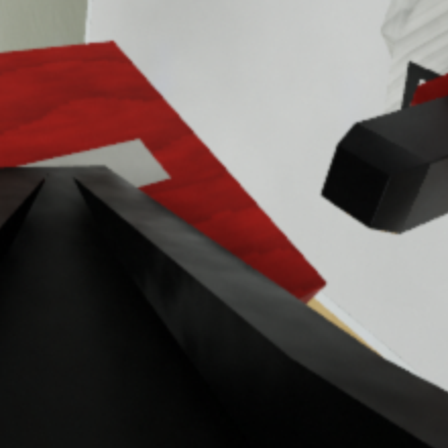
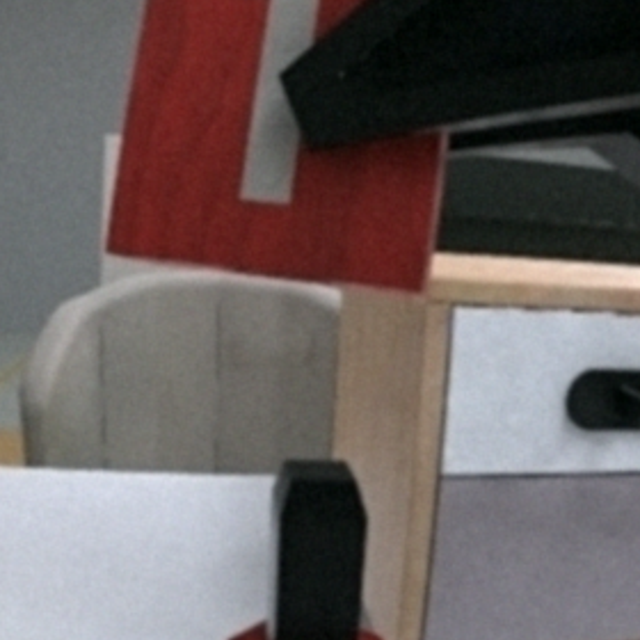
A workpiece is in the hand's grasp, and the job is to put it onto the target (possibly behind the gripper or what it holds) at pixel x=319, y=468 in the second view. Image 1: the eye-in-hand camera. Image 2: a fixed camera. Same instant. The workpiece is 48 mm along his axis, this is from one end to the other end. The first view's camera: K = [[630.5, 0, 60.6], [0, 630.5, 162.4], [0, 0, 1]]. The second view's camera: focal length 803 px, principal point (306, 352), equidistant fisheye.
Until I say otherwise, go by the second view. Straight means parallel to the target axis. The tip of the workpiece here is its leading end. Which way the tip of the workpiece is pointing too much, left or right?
It points too much to the left.

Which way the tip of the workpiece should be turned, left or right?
It should be turned to the right.

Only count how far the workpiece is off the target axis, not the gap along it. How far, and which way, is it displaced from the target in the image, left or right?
7 mm left

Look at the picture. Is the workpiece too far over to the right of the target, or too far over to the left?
left

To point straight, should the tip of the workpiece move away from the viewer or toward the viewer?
away
